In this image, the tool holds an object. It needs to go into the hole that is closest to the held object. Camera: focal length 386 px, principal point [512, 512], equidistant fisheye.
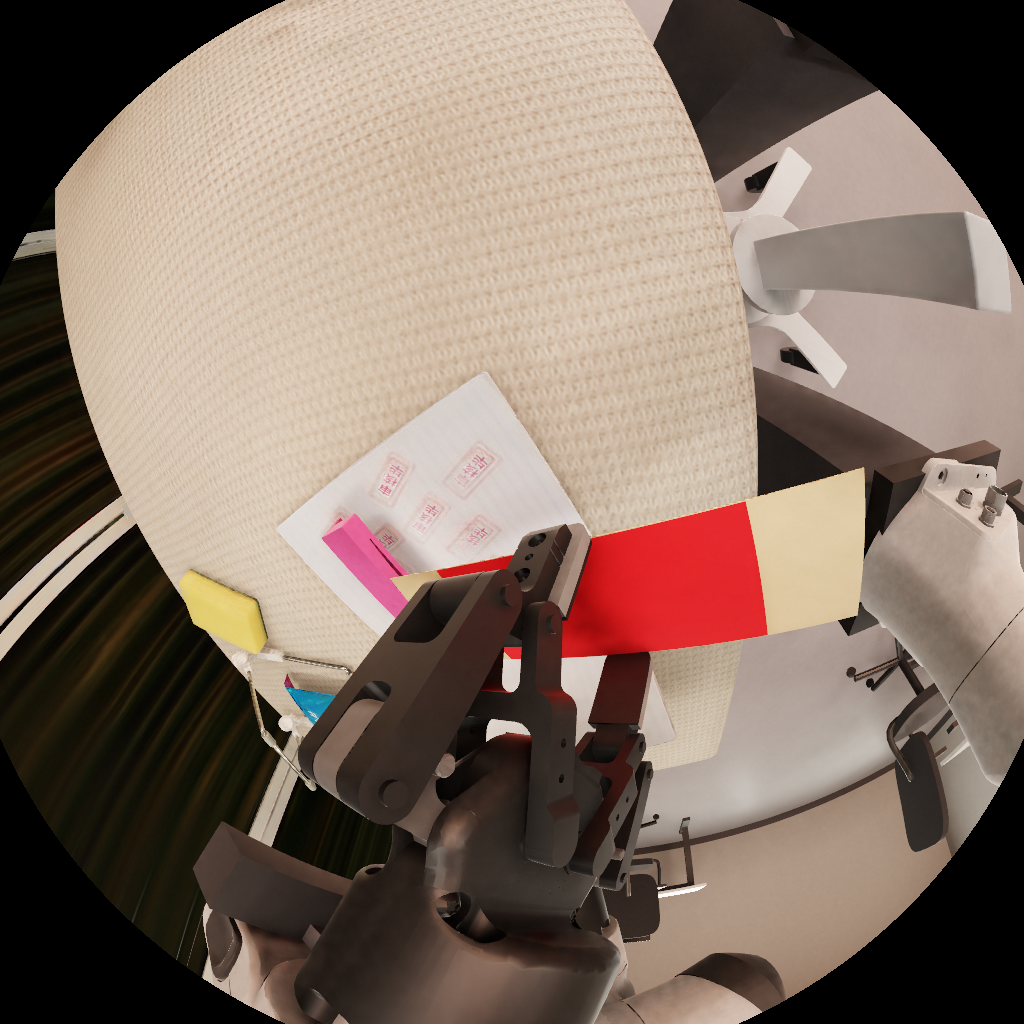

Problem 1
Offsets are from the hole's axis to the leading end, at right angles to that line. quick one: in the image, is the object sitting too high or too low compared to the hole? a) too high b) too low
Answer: b
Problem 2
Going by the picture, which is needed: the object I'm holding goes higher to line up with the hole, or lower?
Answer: higher
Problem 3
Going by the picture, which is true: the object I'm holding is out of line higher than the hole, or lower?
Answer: lower
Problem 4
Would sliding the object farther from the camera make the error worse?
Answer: No
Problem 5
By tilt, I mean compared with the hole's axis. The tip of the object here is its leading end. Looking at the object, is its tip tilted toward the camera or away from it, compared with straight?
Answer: toward
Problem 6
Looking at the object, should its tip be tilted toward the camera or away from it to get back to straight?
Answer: away
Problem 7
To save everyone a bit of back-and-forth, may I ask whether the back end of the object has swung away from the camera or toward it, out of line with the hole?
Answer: Away
